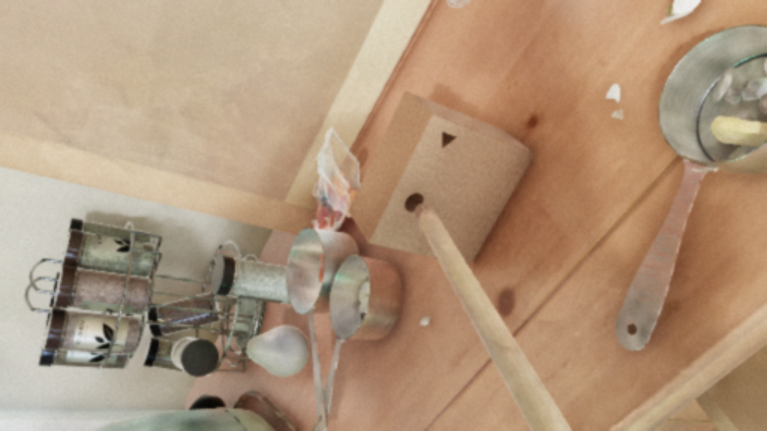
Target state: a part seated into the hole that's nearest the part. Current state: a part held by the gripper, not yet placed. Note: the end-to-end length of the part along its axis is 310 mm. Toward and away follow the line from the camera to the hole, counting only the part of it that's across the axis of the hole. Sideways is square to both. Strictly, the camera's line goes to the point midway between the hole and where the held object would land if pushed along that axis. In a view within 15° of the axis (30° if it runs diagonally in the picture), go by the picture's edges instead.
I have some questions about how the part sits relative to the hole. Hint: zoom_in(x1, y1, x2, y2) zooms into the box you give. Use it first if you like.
zoom_in(340, 140, 490, 290)
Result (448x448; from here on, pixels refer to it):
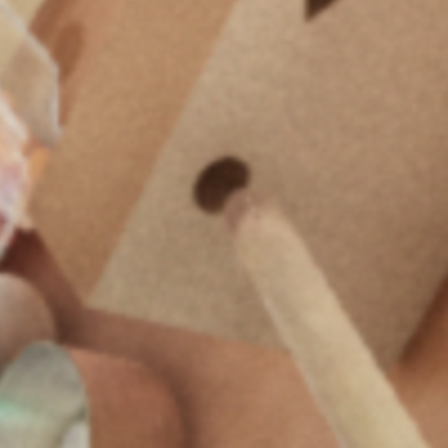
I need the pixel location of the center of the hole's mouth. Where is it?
[222, 185]
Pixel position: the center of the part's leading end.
[245, 207]
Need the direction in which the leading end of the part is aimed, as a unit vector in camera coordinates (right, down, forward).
[-0.19, -0.45, 0.87]
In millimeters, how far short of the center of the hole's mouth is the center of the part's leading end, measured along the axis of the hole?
19.7 mm
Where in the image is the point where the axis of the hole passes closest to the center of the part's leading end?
[260, 232]
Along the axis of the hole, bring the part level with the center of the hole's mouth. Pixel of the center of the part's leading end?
[207, 161]
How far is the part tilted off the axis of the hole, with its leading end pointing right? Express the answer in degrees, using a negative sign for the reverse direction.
+5
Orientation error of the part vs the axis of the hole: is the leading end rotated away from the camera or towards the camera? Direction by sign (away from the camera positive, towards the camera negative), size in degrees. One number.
+9
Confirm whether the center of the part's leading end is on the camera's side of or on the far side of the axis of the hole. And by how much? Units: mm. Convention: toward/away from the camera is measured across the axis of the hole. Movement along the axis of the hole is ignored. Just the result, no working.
Camera's side, 7.5 mm
